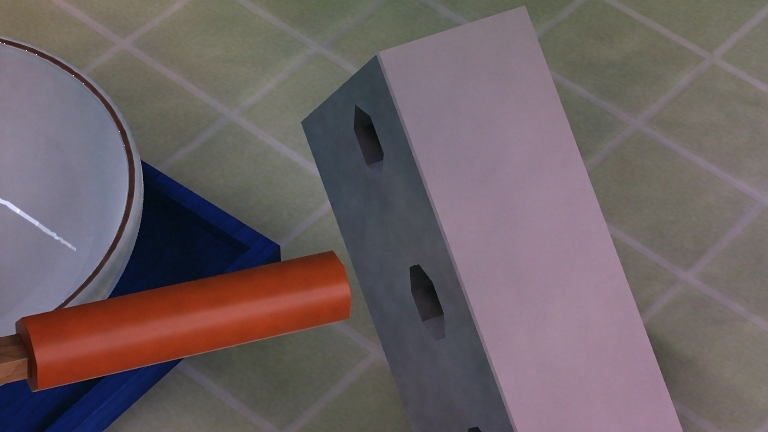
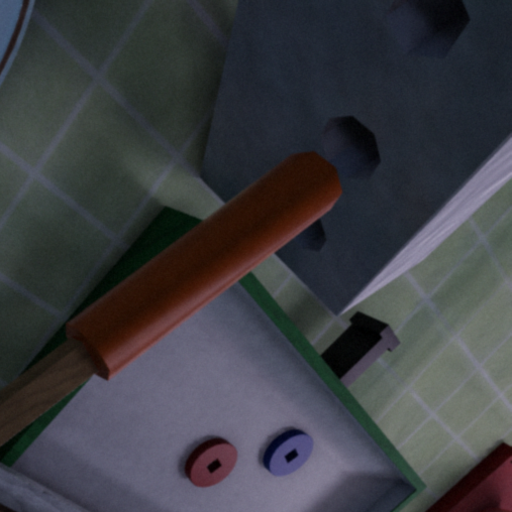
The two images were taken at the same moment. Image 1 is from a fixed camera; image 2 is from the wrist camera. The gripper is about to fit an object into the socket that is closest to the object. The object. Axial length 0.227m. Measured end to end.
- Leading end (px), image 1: [337, 285]
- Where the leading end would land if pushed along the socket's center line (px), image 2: [380, 134]

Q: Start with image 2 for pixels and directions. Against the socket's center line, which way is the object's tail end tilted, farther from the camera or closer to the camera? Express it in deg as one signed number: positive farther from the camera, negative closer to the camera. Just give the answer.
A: -7.6

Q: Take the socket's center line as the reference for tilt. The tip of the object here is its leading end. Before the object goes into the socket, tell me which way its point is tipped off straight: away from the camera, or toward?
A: Away
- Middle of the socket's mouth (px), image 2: [349, 148]
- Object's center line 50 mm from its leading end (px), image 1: [130, 331]
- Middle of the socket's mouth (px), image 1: [427, 302]
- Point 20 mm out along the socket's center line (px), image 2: [287, 190]
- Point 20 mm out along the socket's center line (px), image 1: [349, 330]
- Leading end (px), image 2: [312, 180]
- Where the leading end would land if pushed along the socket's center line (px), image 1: [418, 257]
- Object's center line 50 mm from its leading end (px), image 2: [162, 294]

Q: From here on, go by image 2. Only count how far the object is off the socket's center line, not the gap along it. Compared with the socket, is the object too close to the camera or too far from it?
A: Too close

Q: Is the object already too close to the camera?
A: Yes

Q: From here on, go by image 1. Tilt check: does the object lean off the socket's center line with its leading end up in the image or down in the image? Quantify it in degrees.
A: Down, 6.3°

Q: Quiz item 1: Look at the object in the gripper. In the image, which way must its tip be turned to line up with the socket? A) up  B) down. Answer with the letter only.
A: A
